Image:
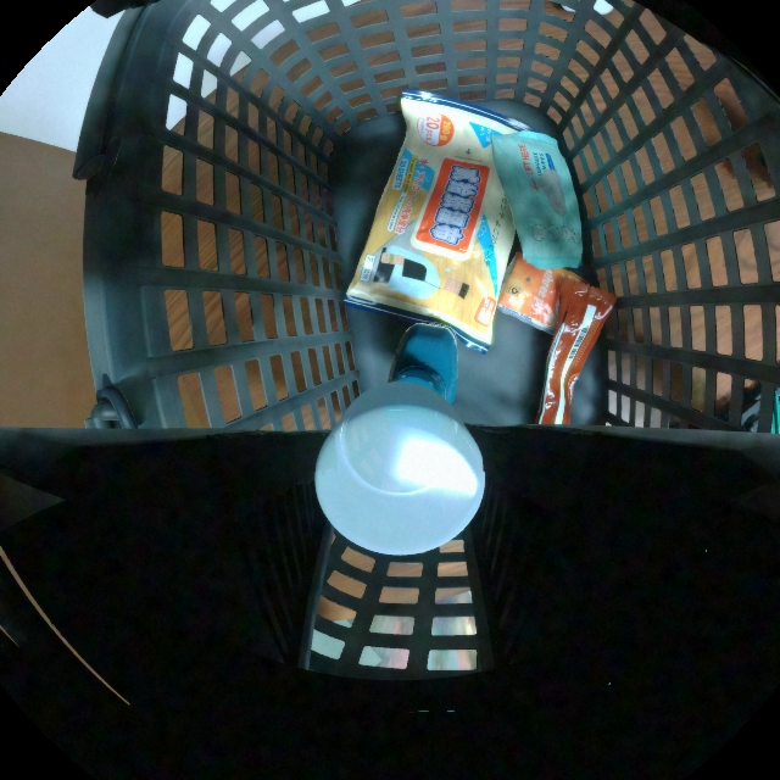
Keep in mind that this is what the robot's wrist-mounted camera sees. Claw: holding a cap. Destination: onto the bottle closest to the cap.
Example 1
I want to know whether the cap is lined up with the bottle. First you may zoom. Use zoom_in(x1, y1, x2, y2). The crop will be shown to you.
zoom_in(310, 320, 510, 520)
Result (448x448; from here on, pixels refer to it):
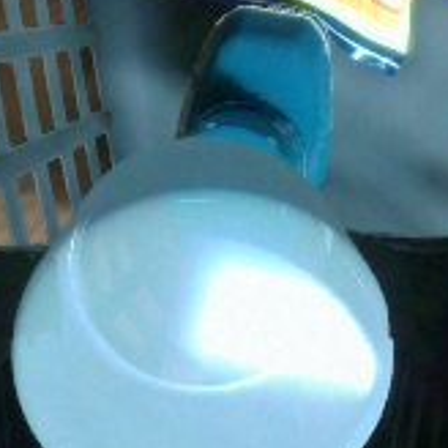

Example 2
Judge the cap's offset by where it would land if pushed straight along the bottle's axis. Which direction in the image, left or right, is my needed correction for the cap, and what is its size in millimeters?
Left, 5.4 mm

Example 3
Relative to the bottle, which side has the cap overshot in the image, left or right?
Right

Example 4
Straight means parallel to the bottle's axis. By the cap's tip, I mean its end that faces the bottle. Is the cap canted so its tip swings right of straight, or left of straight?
Left

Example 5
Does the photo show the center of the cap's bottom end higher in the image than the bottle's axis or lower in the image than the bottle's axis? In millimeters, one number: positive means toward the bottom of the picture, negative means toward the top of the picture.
-5.3

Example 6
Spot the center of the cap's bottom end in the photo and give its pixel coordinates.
[203, 274]

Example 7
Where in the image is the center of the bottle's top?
[227, 190]

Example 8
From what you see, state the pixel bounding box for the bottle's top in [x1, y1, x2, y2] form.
[164, 127, 291, 252]

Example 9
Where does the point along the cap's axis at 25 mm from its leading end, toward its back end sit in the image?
[202, 371]

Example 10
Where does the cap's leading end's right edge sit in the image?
[342, 274]

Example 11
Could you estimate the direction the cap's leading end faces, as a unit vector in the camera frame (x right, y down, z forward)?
[0.03, -0.19, 0.98]

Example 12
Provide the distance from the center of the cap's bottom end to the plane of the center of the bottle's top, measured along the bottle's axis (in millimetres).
61.5 mm

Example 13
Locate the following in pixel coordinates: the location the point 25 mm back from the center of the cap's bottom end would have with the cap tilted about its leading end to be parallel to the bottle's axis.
[156, 371]

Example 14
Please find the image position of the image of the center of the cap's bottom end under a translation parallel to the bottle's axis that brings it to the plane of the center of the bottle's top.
[255, 165]
